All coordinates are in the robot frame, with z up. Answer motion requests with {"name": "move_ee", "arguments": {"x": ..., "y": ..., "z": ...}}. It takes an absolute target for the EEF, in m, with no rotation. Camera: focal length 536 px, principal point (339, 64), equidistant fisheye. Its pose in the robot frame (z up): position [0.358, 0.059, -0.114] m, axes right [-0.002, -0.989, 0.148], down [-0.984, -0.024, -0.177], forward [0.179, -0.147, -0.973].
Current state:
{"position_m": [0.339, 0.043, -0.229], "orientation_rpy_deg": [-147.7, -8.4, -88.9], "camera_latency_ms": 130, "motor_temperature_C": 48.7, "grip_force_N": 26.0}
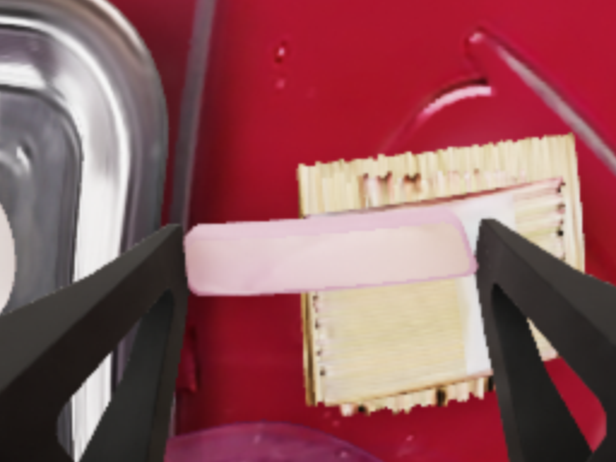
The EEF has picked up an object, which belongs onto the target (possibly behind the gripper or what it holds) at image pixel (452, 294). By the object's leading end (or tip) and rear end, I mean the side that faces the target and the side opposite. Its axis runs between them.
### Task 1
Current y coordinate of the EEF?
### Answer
0.043 m
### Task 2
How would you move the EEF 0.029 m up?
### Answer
{"name": "move_ee", "arguments": {"x": 0.339, "y": 0.043, "z": -0.200}}
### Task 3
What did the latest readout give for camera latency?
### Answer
130 ms
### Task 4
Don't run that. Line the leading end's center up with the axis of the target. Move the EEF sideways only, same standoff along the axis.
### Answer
{"name": "move_ee", "arguments": {"x": 0.324, "y": 0.010, "z": -0.229}}
